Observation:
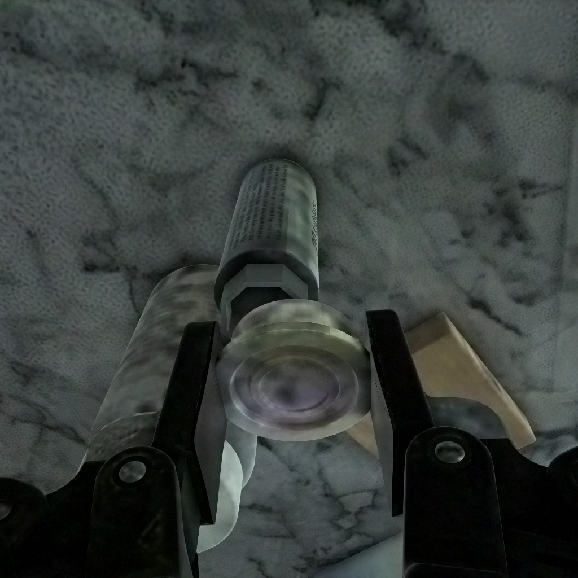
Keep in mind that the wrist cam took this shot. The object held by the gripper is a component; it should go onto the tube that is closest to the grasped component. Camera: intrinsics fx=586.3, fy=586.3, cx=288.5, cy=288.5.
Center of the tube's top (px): [264, 319]
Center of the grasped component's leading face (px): [294, 346]
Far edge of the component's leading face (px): [290, 388]
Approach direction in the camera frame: [0.03, -0.51, 0.86]
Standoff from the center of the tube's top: 18 mm
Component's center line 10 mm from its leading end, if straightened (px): [293, 374]
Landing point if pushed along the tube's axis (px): [296, 304]

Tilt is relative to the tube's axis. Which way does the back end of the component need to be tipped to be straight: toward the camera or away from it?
The back end needs to be tipped toward the camera.

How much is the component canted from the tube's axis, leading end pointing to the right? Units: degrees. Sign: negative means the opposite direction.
-2

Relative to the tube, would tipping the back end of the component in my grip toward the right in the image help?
No

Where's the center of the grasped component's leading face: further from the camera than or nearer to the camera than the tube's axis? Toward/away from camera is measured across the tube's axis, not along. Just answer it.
Nearer

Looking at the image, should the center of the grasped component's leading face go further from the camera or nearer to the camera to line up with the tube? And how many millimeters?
Further, 5 mm
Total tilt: 9 deg
